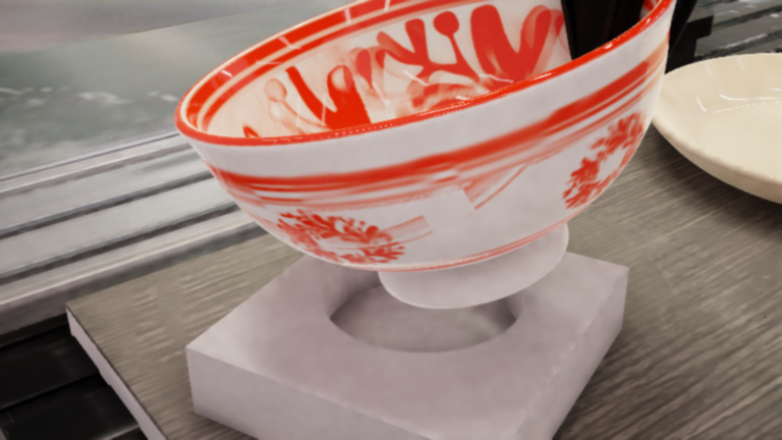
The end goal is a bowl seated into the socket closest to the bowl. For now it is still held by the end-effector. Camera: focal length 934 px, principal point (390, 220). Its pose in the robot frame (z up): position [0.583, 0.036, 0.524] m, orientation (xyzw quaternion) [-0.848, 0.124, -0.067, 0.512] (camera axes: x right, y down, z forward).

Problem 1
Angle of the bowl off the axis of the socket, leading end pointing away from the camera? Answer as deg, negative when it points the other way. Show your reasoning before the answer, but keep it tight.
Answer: If it were straight, the bowl would be seen about 60° from end-on
It's seen about 62° from end-on
Its tail end leans 62 - 60 = 2° farther from the camera, so its leading end points closer to the camera
Answer: -2

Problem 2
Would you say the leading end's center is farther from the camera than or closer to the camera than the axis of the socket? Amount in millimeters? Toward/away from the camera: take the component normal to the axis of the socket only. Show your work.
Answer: Leading end at (474, 258), socket at (422, 292)
Gap along the axis ≈ 11.3 mm
Pushed straight in, it lands at (473, 295)
Its miss has a component of 1.9 px closer to the camera
Scale that way ≈ 2.05 px/mm
Offset = 1.9 / 2.05 = 0.9 mm
Answer: 0.9 mm closer

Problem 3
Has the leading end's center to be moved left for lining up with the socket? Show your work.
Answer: Leading end at (474, 258), socket at (422, 292)
Gap along the axis ≈ 11.3 mm
Pushed straight in, it lands at (473, 295)
Its miss has a component of 50.4 px right
Scale that way ≈ 3.82 px/mm
Offset = 50.4 / 3.82 = 13.2 mm
Answer: yes

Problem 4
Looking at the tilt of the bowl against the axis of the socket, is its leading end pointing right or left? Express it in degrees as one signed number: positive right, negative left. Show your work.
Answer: Leading end at (474, 258)
50 mm back along its center line: (426, 75)
If it were straight, that would be at (480, 71)
The difference has a component of 54.2 px left
At about 4.32 px/mm, that's 54.2 / 4.32 = 12.5 mm
Its tail end leans asin(12.5 / 50) = 14° that way, so its leading end points right
Answer: 14

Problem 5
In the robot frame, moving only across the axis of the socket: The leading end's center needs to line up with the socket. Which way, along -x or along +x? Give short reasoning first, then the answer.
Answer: Move right ≈ -13.2 mm, along [0.94, -0.34, 0.00]
Move farther from the camera ≈ 0.9 mm, along [0.34, 0.94, 0.00]
x: -13.2 × 0.94 + 0.9 × 0.34 = -12.1 mm
Answer: -x

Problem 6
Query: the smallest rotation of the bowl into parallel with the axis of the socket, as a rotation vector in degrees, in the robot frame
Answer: [6, 13, 0]

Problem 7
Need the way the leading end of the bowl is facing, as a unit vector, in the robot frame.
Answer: [0.23, -0.11, -0.97]

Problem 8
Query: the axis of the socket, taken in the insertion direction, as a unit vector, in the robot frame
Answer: [0.00, 0.00, -1.00]

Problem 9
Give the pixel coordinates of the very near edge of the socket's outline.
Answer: (419, 352)

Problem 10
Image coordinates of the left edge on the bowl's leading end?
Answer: (383, 277)

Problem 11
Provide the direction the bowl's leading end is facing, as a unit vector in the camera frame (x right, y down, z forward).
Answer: [0.26, 0.87, 0.41]

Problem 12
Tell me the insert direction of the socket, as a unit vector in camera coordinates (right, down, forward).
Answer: [0.01, 0.88, 0.47]
